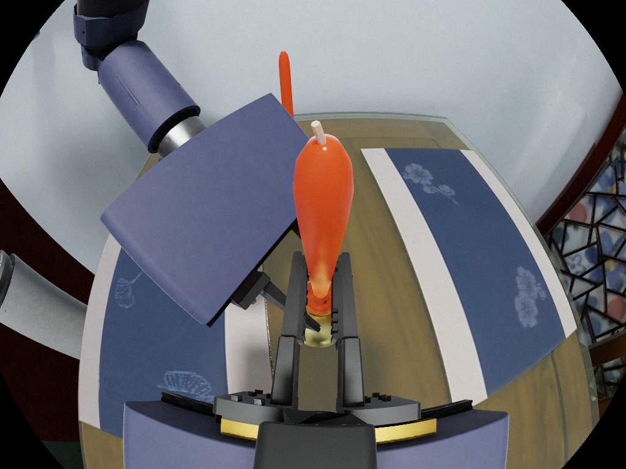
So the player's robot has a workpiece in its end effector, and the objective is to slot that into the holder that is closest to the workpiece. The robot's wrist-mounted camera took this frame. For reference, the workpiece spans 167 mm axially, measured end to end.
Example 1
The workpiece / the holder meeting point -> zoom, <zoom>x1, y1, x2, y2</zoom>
<zoom>270, 230, 370, 330</zoom>
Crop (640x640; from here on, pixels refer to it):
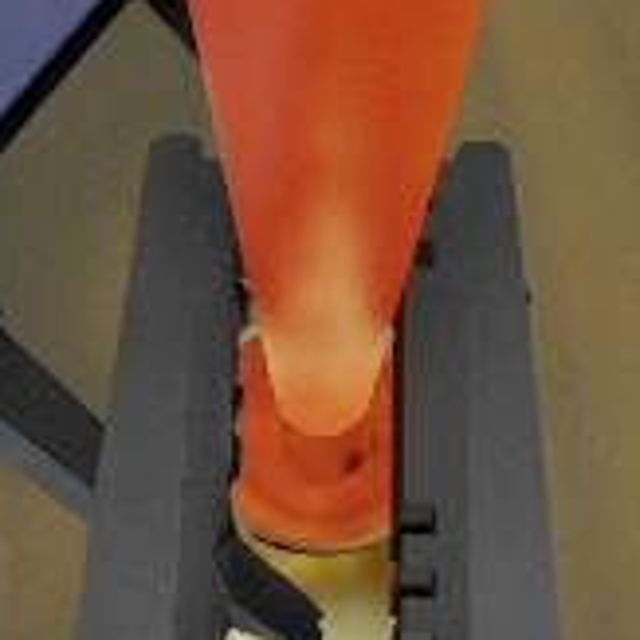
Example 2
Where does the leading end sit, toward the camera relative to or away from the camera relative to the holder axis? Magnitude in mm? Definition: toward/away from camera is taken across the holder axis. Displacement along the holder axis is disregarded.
toward, 0.5 mm
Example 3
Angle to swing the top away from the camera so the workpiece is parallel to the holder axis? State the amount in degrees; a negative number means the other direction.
+16
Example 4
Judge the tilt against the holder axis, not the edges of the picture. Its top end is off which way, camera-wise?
Toward the camera.
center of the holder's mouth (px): (323, 425)
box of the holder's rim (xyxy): [206, 320, 441, 537]
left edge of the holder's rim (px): (205, 419)
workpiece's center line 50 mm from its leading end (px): (324, 331)
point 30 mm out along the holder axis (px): (328, 332)
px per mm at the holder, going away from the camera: 7.1
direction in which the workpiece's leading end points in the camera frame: [0.03, 0.34, 0.94]
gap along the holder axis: 13.5 mm
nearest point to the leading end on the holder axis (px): (325, 387)
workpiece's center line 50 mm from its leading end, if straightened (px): (331, 189)
